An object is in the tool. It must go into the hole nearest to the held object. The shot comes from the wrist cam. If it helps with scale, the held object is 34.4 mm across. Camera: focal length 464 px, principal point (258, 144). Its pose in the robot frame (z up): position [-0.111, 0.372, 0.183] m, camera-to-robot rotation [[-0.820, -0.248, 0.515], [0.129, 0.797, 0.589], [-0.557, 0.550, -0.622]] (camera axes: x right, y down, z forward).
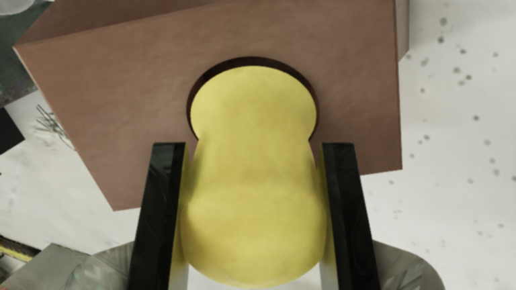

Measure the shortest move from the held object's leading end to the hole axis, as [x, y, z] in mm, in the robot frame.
[0.3, 0.7, 0.1]
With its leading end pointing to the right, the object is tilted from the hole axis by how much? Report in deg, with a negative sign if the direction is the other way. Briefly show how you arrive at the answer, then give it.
Leading end at (253, 118)
30 mm back along its center line: (253, 200)
If it were straight, that would be at (249, 196)
The difference has a component of 4.3 px to the right
At about 4.4 px/mm, that's 4.3 / 4.4 = 1.0 mm
Its tail end leans asin(1.0 / 30) = 2° that way, so its leading end points to the left
=> -2
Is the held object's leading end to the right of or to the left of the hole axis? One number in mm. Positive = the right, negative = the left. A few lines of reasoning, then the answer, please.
Leading end at (253, 118), hole at (252, 115)
Gap along the axis ≈ 2.0 mm
Pushed straight in, it lands at (253, 113)
Its miss has a component of 0.7 px to the right
Scale that way ≈ 3.57 px/mm
Offset = 0.7 / 3.57 = 0.2 mm
=> 0.2
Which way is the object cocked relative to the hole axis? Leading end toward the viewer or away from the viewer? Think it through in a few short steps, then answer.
Leading end at (253, 118)
30 mm back along its center line: (253, 200)
If it were straight, that would be at (249, 196)
The difference has a component of 4.8 px away from the viewer
At about 3.08 px/mm, that's 4.8 / 3.08 = 1.6 mm
Its tail end leans asin(1.6 / 30) = 3° that way, so its leading end points toward the viewer
=> Toward
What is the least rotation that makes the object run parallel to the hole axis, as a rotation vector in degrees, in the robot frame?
[3, 1, 2]
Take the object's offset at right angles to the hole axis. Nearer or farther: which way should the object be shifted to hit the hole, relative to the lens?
Farther
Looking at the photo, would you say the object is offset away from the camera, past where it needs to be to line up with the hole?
No
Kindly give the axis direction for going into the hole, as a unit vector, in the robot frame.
[0.54, -0.05, -0.84]
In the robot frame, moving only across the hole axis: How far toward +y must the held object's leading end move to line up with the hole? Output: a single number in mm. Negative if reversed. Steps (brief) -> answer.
Move to the right ≈ -0.2 mm, along [-0.83, 0.18, -0.54]
Move away from the viewer ≈ 0.7 mm, along [0.18, 0.98, 0.06]
y: -0.2 × 0.18 + 0.7 × 0.98 = 0.6 mm
=> 0.6
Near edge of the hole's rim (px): (255, 56)
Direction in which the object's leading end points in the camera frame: [-0.01, -0.67, 0.74]
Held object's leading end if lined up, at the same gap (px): (252, 120)
